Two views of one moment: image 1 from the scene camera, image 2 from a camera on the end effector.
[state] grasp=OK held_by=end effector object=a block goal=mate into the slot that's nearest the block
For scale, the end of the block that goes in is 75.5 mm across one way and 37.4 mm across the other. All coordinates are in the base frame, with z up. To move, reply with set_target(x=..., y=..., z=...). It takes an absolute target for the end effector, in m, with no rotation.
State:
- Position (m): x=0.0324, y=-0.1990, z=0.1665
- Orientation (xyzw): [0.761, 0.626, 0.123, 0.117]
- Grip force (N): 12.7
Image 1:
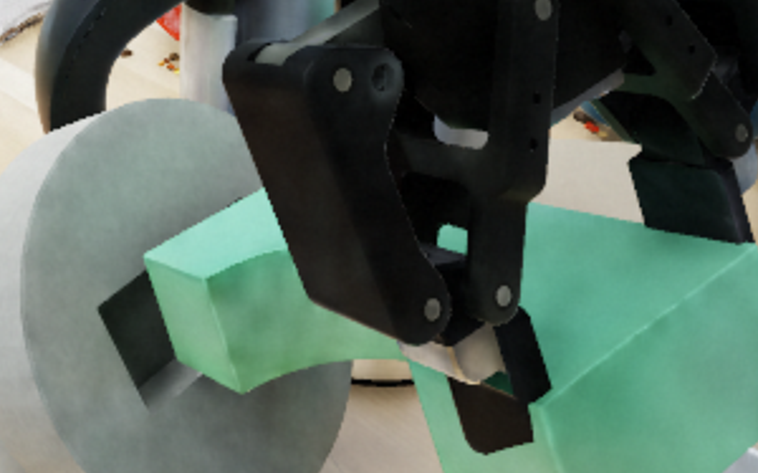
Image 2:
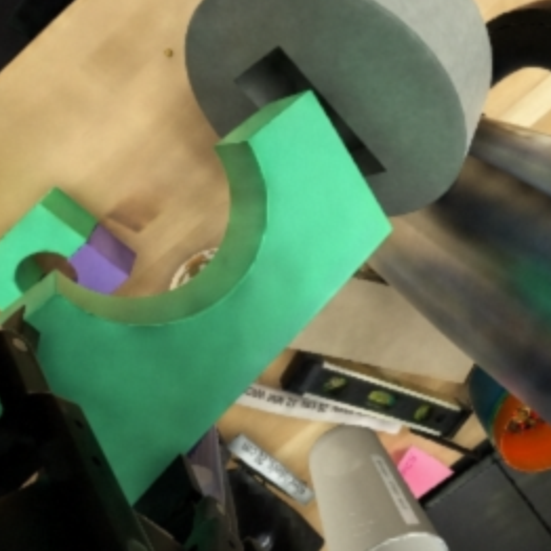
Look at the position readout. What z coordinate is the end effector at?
0.1665 m
